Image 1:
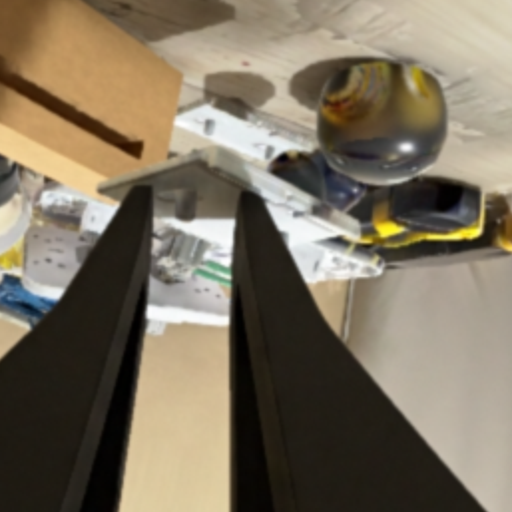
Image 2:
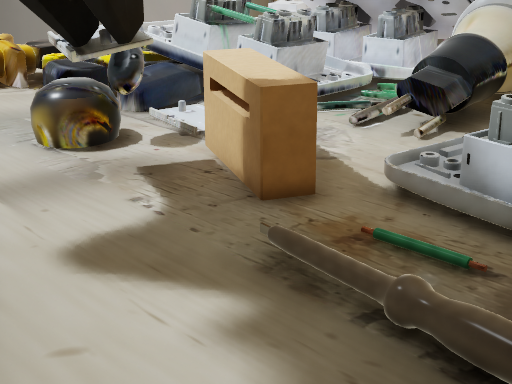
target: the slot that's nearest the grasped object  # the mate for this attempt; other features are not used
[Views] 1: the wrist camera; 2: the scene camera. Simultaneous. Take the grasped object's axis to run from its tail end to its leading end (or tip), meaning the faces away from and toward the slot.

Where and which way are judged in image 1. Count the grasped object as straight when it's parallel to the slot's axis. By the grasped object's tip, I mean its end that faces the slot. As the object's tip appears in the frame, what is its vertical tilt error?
Tip tilted down
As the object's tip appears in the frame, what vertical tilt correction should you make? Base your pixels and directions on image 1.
Tip tilted up
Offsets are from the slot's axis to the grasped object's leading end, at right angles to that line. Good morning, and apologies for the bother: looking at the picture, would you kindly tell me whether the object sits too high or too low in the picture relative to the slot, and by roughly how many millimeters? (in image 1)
Too low, by 25.3 mm
